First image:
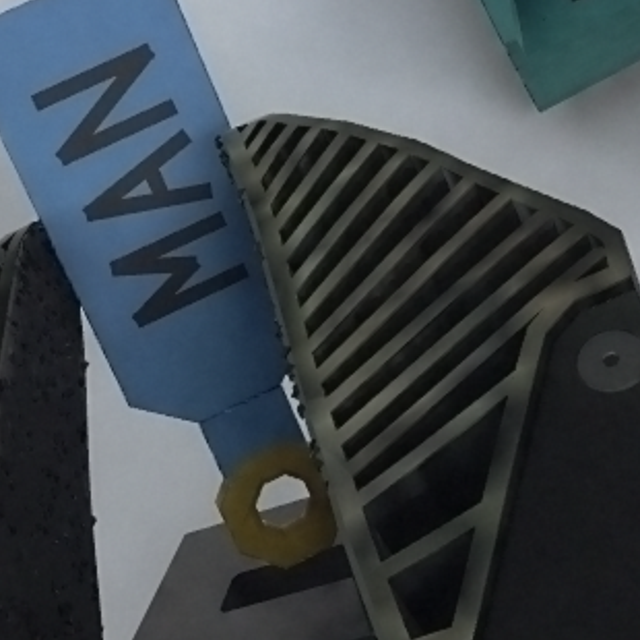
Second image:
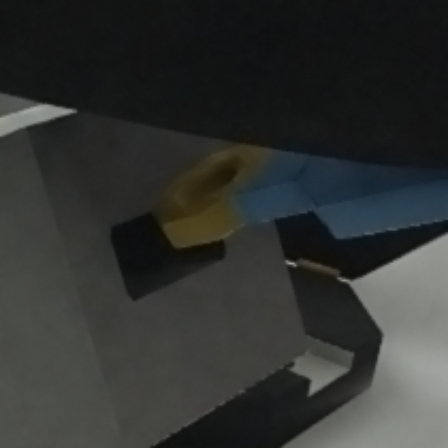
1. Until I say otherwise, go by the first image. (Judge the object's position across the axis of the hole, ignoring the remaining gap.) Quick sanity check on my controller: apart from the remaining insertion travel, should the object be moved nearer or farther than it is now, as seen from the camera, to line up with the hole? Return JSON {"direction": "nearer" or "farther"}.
{"direction": "farther"}

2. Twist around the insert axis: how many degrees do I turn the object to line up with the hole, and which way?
22.8°, clockwise

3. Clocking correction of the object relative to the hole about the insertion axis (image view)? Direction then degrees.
CW 22.8 deg

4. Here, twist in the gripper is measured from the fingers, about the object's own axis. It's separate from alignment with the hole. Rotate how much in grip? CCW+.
-16.3°

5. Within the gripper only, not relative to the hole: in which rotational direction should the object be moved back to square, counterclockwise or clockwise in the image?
Clockwise

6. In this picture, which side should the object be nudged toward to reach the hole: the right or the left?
It should be nudged toward the left.

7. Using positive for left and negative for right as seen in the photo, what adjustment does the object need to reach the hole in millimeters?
+1.7 mm

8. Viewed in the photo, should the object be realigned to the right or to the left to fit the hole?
Left
